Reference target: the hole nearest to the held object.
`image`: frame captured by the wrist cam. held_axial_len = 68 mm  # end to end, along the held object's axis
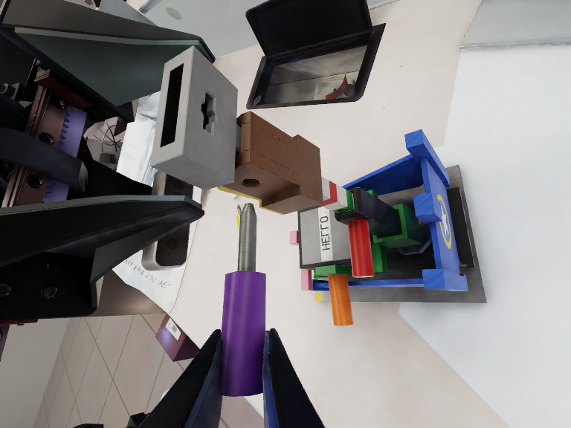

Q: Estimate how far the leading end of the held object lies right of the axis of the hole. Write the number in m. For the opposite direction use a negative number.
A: -0.0006
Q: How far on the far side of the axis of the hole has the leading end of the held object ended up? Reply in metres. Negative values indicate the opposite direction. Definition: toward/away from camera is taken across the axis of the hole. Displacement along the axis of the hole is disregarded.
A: -0.0030
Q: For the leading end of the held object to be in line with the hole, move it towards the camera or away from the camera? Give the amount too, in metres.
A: Away, 0.0030 m
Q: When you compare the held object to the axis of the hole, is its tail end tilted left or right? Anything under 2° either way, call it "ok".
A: ok
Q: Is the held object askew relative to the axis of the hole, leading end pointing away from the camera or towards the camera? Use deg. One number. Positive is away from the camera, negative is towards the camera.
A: 6
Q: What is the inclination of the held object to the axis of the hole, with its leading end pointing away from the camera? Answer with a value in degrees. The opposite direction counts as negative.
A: 6
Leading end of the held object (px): (249, 204)
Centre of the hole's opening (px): (250, 182)
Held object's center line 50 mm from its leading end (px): (244, 332)
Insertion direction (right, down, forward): [-0.02, -0.95, 0.30]
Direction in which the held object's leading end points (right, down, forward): [-0.02, -0.92, 0.40]
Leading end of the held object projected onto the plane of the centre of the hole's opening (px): (249, 180)
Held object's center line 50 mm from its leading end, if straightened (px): (246, 331)
